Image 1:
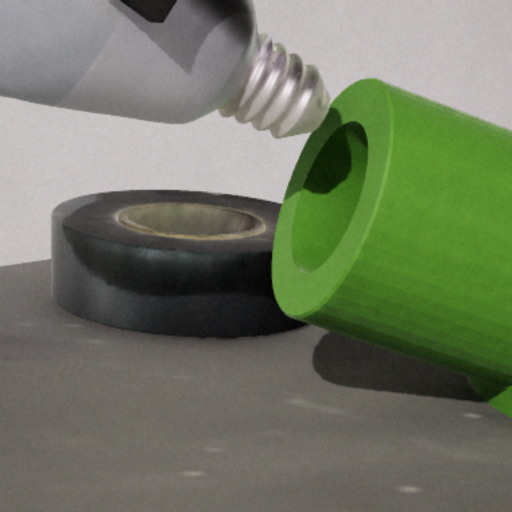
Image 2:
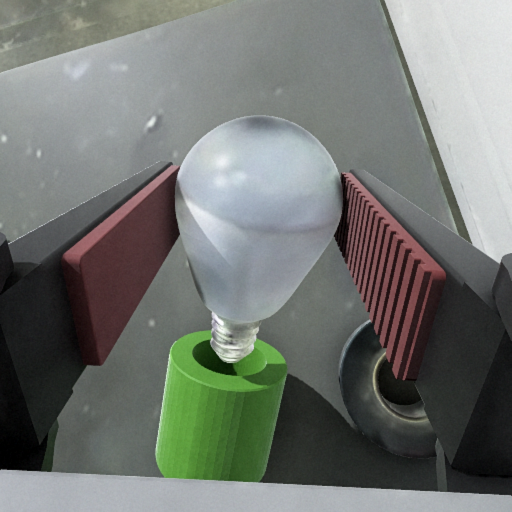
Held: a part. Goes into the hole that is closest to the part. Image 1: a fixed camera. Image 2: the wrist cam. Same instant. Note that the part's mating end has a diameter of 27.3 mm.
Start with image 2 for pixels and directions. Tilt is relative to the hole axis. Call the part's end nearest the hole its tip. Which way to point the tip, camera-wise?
Toward the camera.

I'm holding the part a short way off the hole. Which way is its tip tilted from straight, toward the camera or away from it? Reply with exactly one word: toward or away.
away

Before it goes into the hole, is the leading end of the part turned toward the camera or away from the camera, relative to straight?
away

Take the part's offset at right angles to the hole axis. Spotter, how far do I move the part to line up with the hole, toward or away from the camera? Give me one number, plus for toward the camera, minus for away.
-14.5 mm
